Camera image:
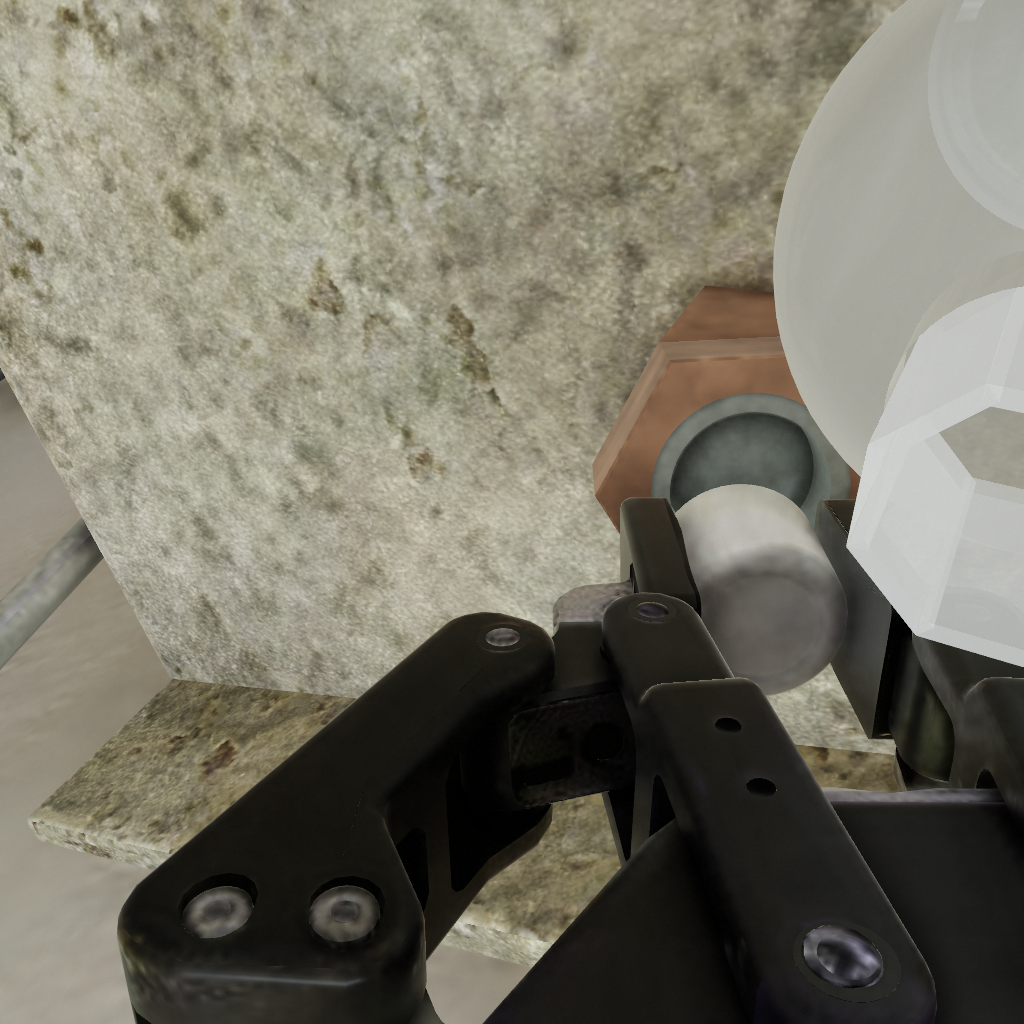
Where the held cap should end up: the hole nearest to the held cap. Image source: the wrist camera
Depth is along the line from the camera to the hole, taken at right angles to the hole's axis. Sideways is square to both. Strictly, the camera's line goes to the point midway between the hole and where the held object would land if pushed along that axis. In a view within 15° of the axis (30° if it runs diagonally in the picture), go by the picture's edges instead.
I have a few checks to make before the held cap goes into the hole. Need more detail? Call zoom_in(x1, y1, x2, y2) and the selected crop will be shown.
zoom_in(490, 320, 940, 770)
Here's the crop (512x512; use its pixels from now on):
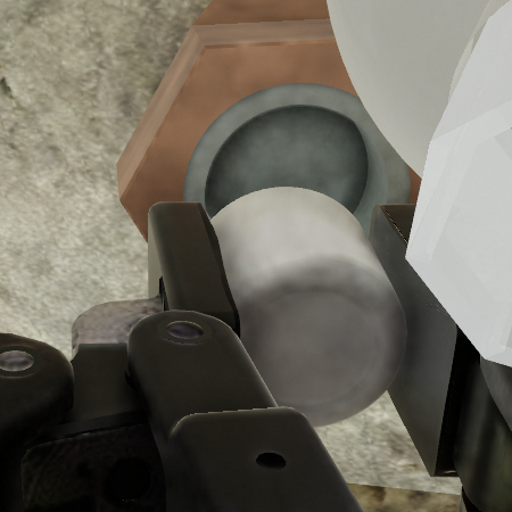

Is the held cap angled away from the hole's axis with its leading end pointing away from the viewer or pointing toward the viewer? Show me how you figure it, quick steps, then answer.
If it were straight, the held cap would be seen about 21° from end-on
It's seen about 27° from end-on
Its back end leans 27 - 21 = 6° away from the viewer, so its leading end points toward the viewer
=> Toward

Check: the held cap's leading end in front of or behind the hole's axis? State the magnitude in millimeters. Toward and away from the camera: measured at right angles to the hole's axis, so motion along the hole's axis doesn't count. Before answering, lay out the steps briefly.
Leading end at (279, 269), hole at (295, 194)
Gap along the axis ≈ 23.4 mm
Pushed straight in, it lands at (258, 224)
Its miss has a component of 8.8 px away from the viewer
Scale that way ≈ 5.77 px/mm
Offset = 8.8 / 5.77 = 1.5 mm
=> 1.5 mm behind

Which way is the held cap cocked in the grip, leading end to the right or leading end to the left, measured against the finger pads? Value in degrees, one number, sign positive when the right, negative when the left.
+2
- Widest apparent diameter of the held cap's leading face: 183 px
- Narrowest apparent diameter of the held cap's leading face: 161 px
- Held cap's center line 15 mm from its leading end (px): (296, 317)
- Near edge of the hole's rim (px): (253, 116)
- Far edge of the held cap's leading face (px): (318, 338)
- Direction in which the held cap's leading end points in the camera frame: [0.04, -0.39, 0.92]
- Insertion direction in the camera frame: [0.05, -0.28, 0.96]
